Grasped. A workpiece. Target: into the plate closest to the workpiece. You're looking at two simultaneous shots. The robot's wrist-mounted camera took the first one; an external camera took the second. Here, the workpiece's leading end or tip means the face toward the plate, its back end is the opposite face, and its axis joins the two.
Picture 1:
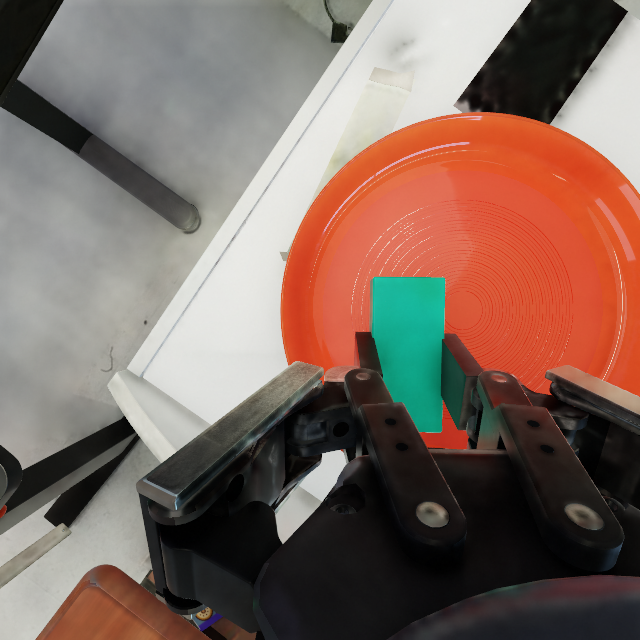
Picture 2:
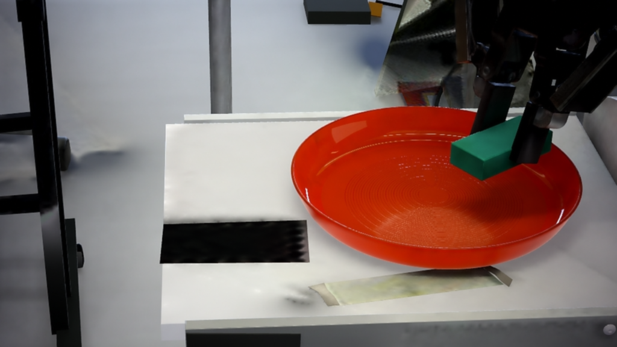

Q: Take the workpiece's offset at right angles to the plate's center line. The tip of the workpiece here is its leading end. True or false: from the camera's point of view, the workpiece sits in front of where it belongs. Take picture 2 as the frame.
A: True

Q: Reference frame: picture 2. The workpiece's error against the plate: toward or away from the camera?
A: Toward

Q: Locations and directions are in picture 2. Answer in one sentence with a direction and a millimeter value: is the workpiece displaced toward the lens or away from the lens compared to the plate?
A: It is displaced 12.3 mm toward the lens.

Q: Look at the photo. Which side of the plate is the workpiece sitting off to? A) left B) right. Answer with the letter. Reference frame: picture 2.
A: B
